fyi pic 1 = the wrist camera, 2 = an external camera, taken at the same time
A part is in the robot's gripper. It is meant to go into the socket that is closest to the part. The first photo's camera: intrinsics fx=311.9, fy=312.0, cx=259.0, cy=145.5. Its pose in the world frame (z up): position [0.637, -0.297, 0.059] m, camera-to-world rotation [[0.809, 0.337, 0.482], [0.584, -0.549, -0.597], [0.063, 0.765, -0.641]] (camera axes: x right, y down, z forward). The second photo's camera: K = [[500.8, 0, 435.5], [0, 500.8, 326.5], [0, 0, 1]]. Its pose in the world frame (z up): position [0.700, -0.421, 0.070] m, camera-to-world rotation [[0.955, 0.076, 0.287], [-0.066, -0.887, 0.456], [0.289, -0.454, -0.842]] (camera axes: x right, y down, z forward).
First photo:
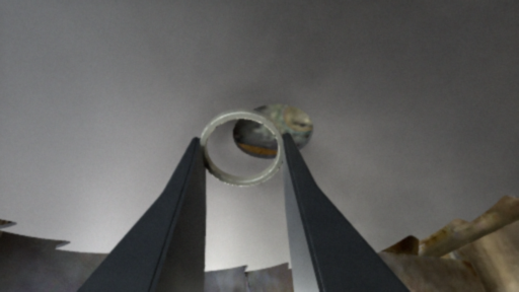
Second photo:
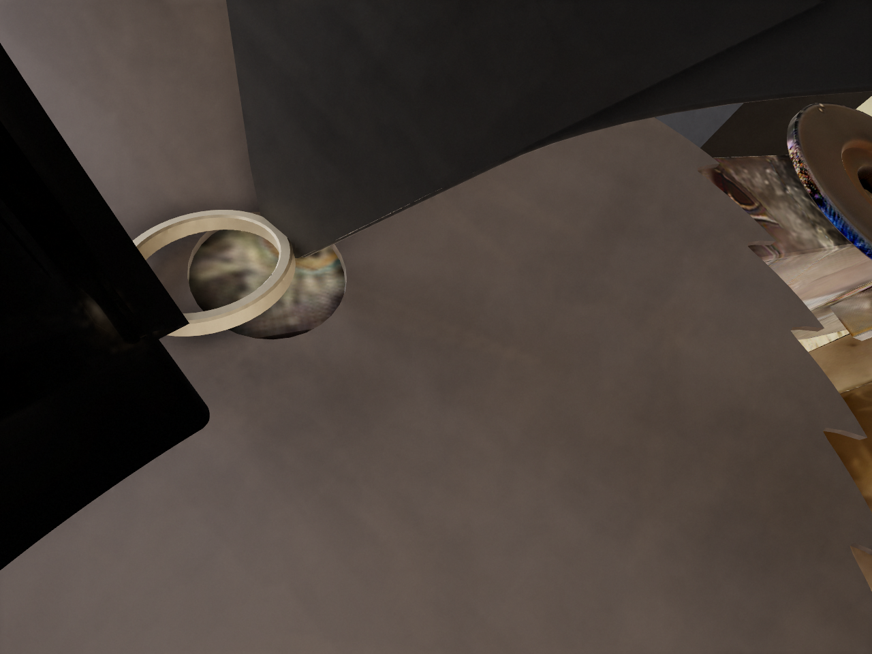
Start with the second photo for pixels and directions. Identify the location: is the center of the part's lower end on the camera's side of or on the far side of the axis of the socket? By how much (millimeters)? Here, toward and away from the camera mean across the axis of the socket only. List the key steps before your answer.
The second photo: leading end at (209, 273), socket at (270, 271)
The first photo: leading end at (242, 147), socket at (273, 134)
Let g be the gap along the axis, d the offset away from the second photo's camera, and s the offset to the right in the second photo
s ≈ -10.9 mm
In the second photo it looks -1.0 mm out along the axis: 0.55 g + 0.83 d + 0.08 s = -1.0
In the first photo it looks 3.3 mm out along the axis: 0.75 g - 0.56 d + 0.37 s = 3.3
Solving: g = 6.5 mm, d = -4.4 mm
Final answer: 4.4 mm to the camera's side
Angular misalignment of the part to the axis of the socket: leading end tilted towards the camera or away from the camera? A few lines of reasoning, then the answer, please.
Leading end at (209, 273)
10 mm back along its center line: (191, 228)
If it were straight, that would be at (203, 240)
The difference has a component of 14.3 px away from the camera
At about 4.94 px/mm, that's 14.3 / 4.94 = 2.9 mm
Its rear end leans asin(2.9 / 10) = 17° that way, so its leading end points towards the camera
Final answer: Towards
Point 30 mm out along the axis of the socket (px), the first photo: (281, 204)
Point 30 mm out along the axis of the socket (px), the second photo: (273, 163)
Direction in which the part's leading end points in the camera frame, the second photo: [-0.03, 0.67, 0.74]
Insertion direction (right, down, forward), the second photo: [-0.29, 0.45, 0.84]
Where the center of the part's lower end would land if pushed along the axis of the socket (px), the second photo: (212, 292)
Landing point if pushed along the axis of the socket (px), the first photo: (242, 133)
